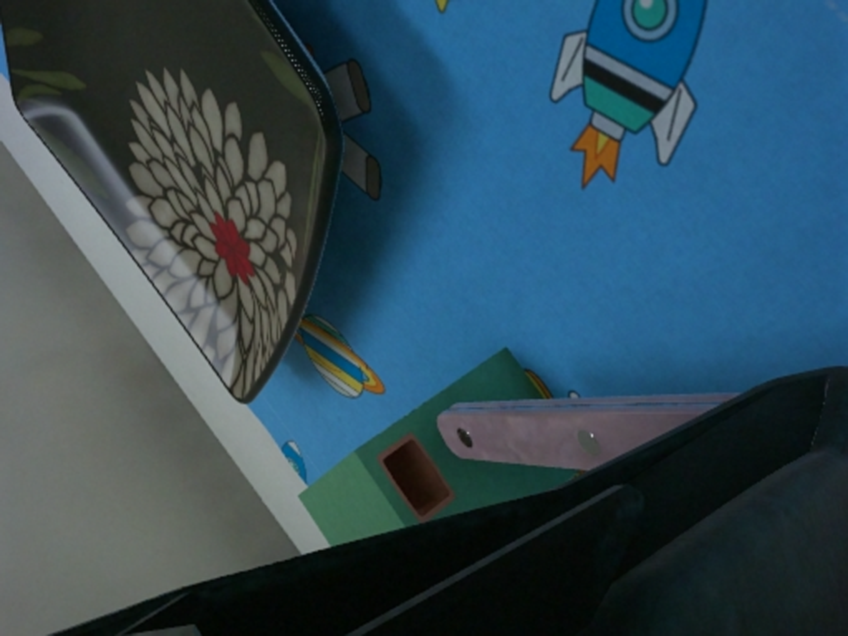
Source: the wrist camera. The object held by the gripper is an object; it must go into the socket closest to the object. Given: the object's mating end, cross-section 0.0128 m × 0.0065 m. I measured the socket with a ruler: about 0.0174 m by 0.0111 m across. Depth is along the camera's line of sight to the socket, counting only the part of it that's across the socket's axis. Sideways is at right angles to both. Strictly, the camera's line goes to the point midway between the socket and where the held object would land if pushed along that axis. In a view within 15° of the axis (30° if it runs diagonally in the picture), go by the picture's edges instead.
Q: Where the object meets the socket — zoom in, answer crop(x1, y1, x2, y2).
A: crop(320, 350, 580, 610)
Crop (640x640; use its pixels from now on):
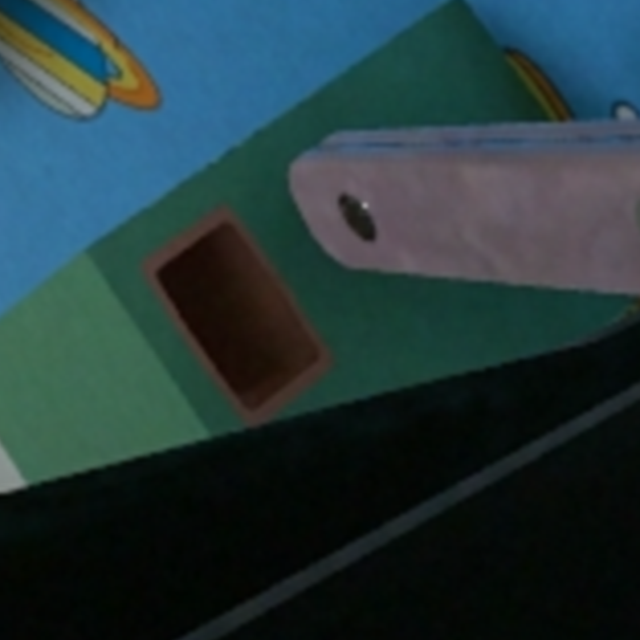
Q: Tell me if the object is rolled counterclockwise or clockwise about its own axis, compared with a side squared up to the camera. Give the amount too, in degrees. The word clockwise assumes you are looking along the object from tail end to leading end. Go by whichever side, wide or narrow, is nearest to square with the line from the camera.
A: Counterclockwise, 32 degrees
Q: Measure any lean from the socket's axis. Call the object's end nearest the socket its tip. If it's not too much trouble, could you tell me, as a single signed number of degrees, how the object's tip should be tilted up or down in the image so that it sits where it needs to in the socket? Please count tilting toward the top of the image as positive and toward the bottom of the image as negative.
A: -16°
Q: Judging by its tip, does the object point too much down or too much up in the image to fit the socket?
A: up
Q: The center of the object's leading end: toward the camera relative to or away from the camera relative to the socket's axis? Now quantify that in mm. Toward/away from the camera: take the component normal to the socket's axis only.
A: Away, 10.6 mm
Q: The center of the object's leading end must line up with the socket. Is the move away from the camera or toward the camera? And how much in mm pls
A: Toward, 10.6 mm
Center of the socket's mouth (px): [238, 314]
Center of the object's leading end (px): [322, 199]
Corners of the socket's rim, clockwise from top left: [150, 273], [229, 217], [324, 355], [247, 416]
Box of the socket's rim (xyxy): [150, 217, 324, 416]
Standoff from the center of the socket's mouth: 8.9 mm
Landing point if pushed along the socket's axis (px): [288, 221]
